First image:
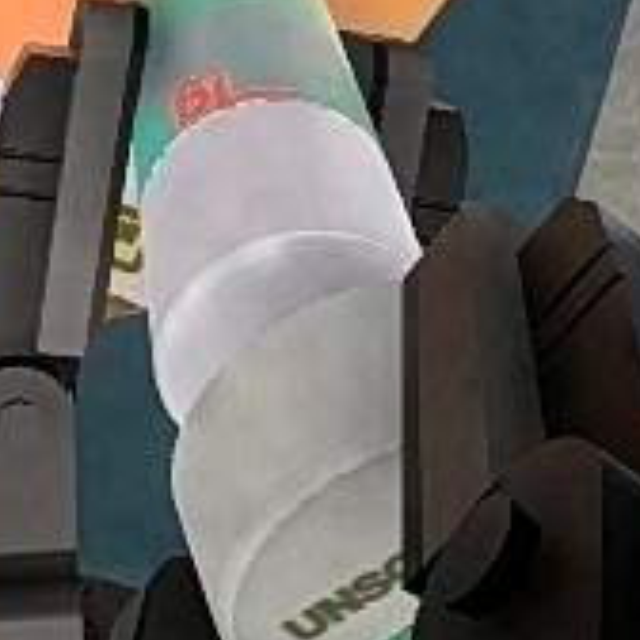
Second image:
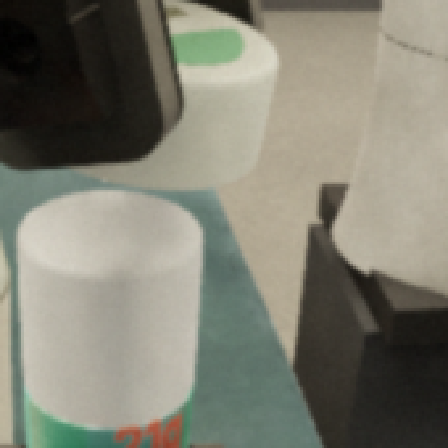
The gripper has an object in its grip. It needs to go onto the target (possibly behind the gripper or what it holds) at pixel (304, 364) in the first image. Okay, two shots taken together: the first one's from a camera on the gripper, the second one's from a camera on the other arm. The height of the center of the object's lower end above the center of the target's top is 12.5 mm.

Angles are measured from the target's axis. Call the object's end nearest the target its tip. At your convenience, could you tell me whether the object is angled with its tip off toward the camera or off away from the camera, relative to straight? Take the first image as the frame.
Toward
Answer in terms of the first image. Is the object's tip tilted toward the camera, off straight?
Yes.
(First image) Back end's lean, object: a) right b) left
a
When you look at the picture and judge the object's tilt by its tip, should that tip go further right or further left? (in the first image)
The tip should go further right.
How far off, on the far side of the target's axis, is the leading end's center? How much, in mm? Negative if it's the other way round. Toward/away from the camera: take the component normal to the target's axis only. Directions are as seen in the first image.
-1
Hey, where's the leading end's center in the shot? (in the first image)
(377, 440)
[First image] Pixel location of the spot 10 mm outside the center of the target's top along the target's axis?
(321, 441)
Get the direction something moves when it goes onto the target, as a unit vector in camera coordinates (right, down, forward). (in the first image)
[-0.18, -0.62, 0.76]
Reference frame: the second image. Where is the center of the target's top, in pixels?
(110, 226)
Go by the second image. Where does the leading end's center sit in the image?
(136, 129)
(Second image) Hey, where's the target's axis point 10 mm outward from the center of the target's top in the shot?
(110, 155)
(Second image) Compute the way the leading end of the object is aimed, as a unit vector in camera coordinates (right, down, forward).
[-0.15, 0.83, 0.53]
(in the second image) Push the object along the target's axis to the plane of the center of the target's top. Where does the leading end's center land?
(135, 217)
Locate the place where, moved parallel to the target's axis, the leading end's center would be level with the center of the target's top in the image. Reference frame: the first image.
(350, 343)
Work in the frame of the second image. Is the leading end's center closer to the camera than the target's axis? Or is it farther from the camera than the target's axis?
farther
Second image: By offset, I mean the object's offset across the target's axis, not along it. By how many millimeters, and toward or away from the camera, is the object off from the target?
3 mm away from the camera.
